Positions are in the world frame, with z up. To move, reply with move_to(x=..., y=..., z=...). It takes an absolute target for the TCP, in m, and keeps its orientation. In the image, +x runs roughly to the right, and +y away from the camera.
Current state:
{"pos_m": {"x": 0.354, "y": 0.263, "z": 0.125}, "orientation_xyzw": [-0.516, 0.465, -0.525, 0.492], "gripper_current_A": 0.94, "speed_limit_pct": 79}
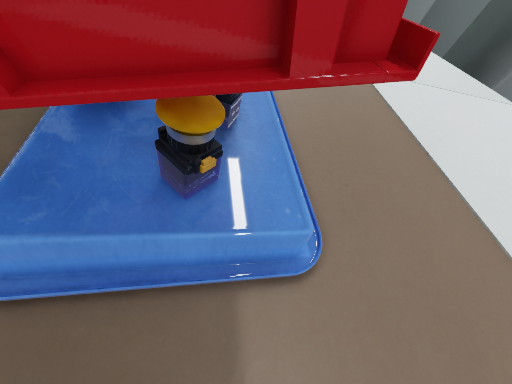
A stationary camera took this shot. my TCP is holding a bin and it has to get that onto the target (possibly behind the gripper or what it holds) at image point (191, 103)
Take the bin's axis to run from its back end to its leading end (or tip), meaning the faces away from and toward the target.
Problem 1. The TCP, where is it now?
{"x": 0.354, "y": 0.263, "z": 0.125}
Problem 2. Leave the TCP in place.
move_to(x=0.354, y=0.263, z=0.125)
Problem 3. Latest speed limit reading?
79%
